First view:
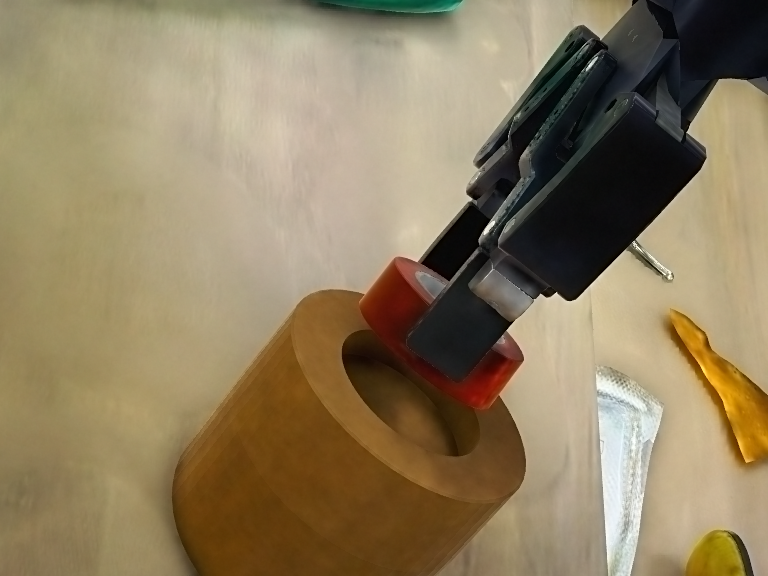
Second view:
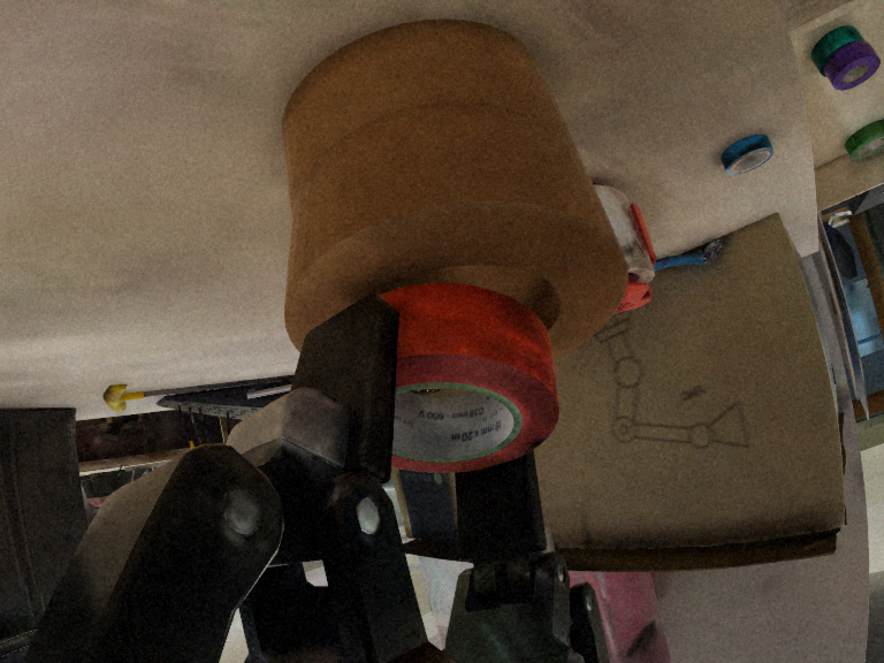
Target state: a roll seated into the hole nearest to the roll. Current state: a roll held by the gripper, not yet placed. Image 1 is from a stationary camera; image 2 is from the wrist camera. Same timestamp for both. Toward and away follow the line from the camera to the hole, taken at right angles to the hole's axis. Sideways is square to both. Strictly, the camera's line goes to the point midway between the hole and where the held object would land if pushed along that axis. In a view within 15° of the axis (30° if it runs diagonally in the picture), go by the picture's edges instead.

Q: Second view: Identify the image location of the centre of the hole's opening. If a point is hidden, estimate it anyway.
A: (461, 325)

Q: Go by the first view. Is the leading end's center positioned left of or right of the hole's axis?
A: Left

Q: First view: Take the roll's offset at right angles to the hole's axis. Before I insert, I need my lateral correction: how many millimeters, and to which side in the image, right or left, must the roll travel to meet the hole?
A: 4.8 mm, right

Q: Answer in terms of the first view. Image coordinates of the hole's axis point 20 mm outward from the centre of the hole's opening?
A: (449, 348)

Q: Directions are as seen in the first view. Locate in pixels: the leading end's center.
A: (423, 354)

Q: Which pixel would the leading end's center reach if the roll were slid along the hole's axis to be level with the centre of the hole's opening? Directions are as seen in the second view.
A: (438, 323)

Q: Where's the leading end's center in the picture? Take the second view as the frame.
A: (443, 359)

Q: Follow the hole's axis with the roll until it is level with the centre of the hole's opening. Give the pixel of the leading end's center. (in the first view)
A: (404, 376)

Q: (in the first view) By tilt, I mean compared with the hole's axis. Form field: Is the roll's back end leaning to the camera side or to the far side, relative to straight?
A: The back end leans 15° to the far side.

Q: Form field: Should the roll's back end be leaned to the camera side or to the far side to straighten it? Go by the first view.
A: The back end should be leaned 15° to the camera side.

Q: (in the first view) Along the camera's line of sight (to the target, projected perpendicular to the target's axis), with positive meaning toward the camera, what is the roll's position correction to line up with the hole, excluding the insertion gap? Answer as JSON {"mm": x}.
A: {"mm": 4.4}

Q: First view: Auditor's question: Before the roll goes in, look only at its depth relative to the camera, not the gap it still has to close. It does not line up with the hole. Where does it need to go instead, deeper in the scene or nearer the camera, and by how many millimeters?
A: Nearer the camera, 4.4 mm

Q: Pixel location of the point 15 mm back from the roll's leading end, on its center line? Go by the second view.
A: (444, 412)

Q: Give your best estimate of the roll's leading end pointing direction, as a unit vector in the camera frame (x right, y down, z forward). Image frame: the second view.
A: [-0.01, -0.75, 0.66]

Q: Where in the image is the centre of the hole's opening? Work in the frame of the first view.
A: (412, 391)

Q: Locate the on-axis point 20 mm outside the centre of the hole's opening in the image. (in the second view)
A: (473, 397)
